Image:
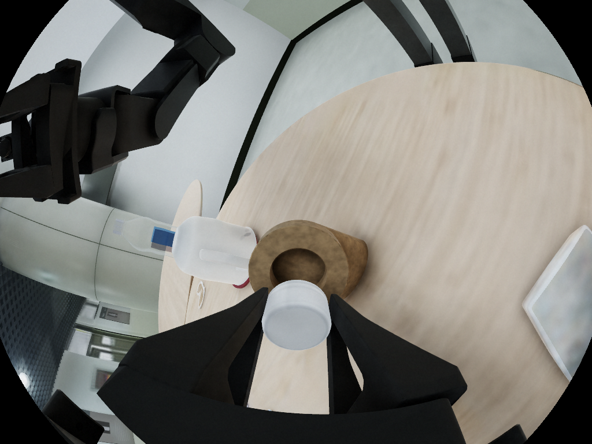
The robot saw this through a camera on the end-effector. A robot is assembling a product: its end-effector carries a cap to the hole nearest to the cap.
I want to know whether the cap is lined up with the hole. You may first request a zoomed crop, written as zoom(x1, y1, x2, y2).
zoom(240, 190, 380, 330)
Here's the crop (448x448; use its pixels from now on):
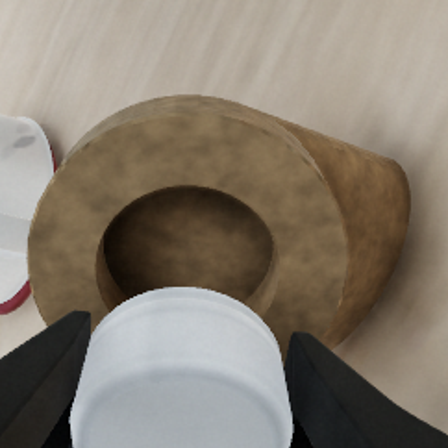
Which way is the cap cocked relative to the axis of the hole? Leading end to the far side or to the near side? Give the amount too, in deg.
Near side, 4°
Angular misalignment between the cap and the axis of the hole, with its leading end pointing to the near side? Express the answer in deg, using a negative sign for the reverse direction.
4
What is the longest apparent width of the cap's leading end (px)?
186 px
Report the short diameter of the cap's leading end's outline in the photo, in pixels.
145 px
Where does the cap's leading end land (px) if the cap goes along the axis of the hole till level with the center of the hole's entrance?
(184, 310)
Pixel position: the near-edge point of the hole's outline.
(190, 185)
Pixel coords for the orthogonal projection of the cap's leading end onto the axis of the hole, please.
(185, 320)
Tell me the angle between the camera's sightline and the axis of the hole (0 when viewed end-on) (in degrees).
26°
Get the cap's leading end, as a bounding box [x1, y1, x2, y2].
[90, 282, 276, 428]
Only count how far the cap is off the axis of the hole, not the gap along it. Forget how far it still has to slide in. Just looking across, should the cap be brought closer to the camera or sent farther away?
closer
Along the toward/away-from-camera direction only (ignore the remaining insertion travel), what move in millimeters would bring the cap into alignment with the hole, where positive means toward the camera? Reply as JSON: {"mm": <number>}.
{"mm": 8.0}
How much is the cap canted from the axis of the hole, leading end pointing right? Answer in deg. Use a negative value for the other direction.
0
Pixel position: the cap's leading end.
(183, 360)
